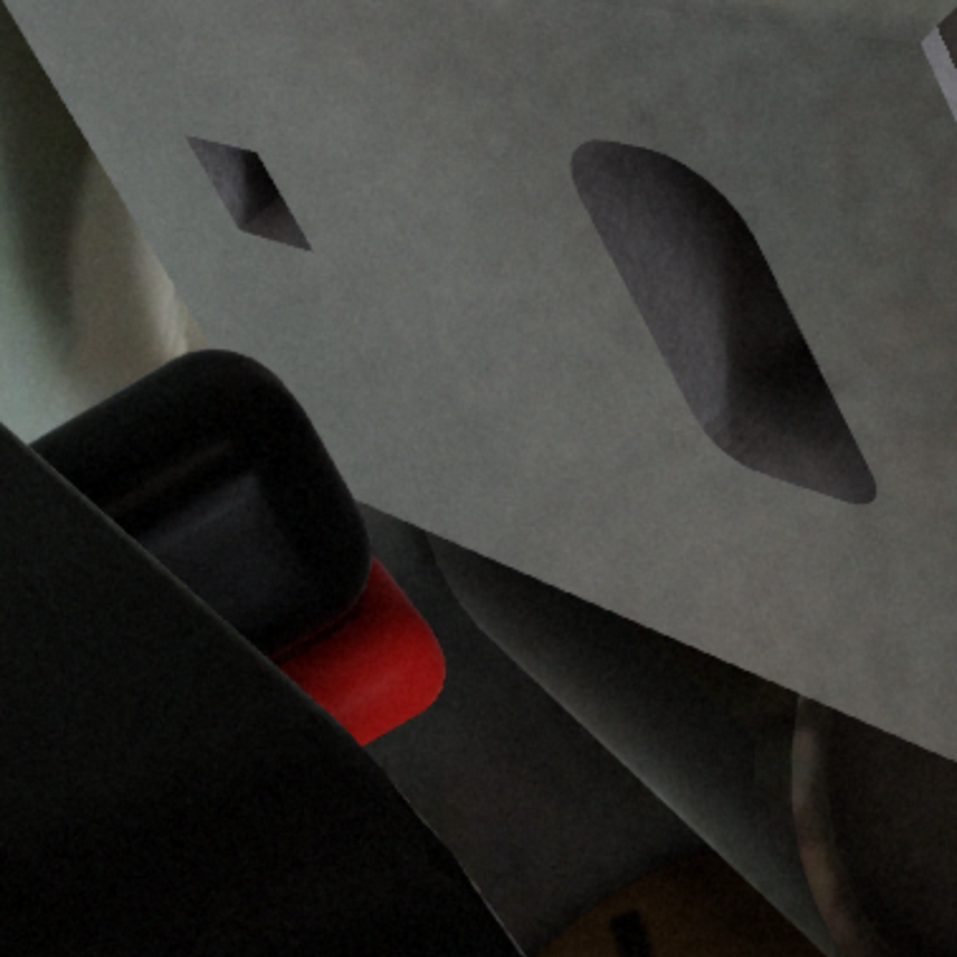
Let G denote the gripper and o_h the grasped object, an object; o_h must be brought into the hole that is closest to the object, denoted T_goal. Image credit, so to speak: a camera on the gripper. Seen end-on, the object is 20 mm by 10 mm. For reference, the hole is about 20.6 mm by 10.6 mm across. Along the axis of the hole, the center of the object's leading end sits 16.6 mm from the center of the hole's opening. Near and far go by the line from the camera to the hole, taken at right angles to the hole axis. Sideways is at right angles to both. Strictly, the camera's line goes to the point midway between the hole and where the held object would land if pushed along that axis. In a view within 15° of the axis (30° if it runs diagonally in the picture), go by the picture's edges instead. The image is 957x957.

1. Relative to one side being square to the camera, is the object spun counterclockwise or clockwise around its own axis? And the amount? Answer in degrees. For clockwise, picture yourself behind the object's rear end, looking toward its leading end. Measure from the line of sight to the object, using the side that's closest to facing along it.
Clockwise, 36°

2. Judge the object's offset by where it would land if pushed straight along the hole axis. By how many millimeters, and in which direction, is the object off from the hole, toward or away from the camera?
6 mm away from the camera

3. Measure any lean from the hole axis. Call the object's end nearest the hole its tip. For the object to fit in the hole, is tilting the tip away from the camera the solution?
Yes

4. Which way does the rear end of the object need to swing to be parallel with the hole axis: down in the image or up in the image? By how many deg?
Down, 12°

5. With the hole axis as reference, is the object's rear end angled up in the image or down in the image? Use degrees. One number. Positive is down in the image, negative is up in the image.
-12

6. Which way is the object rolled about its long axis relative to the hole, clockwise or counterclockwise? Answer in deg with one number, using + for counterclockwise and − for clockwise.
-1

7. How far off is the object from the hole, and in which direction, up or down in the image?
5 mm up

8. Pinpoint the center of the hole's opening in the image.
[716, 320]

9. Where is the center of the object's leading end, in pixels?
[353, 501]

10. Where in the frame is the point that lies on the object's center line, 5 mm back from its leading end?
[261, 555]

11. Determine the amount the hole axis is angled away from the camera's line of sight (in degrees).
63°

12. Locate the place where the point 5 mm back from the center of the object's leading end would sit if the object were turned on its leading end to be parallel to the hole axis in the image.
[278, 570]

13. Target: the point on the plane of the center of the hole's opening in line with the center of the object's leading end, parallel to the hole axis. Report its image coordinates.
[592, 282]
